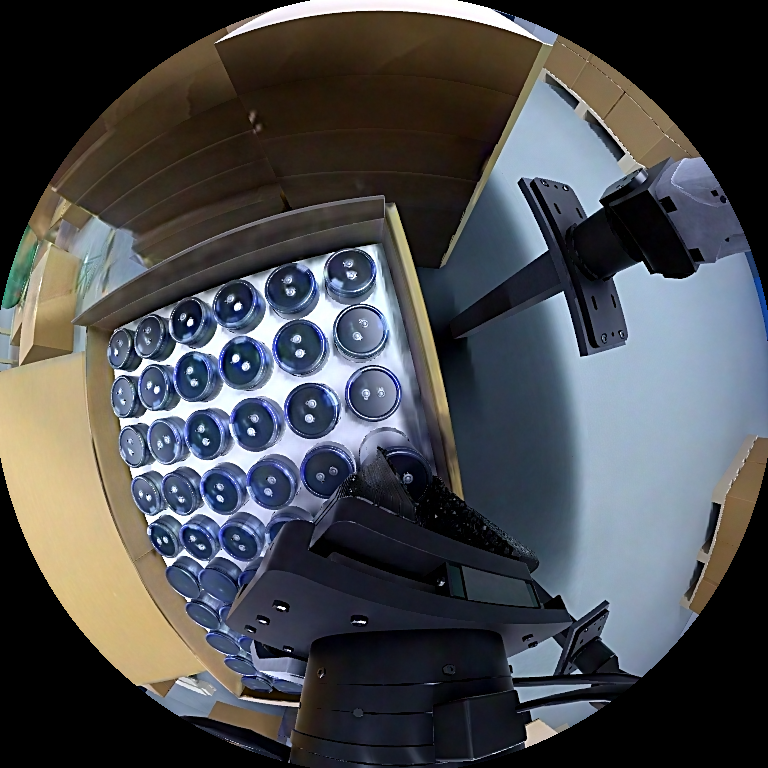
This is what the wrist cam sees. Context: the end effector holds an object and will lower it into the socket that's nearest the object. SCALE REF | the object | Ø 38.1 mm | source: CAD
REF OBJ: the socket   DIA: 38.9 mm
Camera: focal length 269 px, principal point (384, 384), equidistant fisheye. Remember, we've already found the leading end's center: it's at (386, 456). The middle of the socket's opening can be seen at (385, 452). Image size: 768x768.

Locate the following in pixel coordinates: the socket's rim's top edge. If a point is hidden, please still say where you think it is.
(385, 426)

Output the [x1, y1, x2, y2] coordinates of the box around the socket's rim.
[359, 427, 411, 477]

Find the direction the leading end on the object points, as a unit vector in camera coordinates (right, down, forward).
[-0.14, -0.03, 0.99]

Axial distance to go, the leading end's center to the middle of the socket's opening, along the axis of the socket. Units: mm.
Hard to tell when looking along the axis: about 0 to 14 mm. A look from the side would help.

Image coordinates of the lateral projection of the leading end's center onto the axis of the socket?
(387, 455)

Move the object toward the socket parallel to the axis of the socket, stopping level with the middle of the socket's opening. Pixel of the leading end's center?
(384, 453)

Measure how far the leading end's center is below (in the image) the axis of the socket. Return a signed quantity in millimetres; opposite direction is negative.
1

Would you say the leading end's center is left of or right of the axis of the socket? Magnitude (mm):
1 mm left
